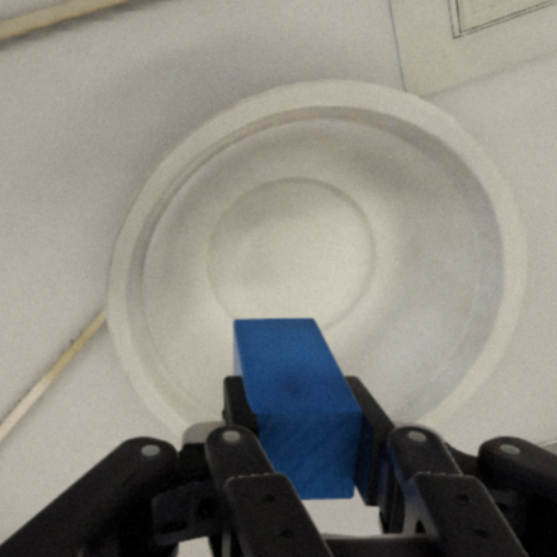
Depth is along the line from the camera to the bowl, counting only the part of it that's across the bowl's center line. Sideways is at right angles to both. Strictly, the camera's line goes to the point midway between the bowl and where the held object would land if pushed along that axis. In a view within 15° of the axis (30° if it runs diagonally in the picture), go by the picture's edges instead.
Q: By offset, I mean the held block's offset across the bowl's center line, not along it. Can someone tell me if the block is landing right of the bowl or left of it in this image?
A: It's landing left of it.

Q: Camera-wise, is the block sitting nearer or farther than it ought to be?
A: farther
